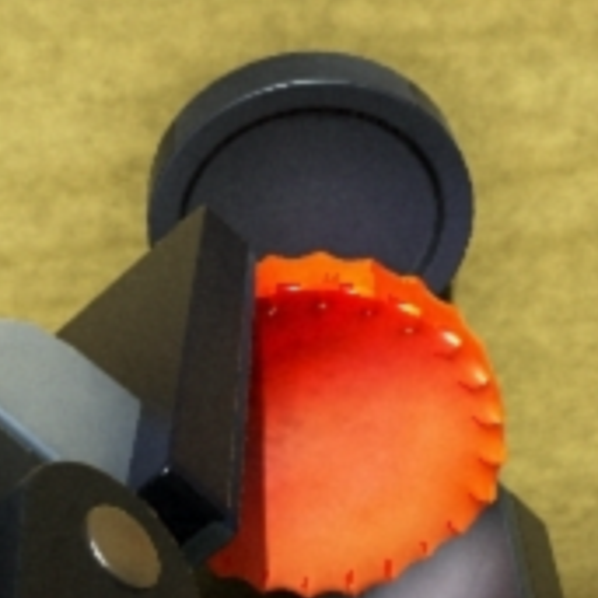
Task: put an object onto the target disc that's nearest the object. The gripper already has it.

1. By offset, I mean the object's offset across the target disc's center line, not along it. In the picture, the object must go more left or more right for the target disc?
More right
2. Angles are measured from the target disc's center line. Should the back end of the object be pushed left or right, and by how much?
Right, 6°
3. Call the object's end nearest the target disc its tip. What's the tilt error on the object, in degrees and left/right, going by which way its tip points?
6° right
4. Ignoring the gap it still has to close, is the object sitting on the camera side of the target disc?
No
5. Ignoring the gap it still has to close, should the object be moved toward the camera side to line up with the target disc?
Yes
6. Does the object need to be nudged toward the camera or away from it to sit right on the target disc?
Toward it
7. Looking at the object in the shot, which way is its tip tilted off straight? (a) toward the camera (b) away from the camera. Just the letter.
b
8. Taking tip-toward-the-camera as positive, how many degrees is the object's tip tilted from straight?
-8 degrees
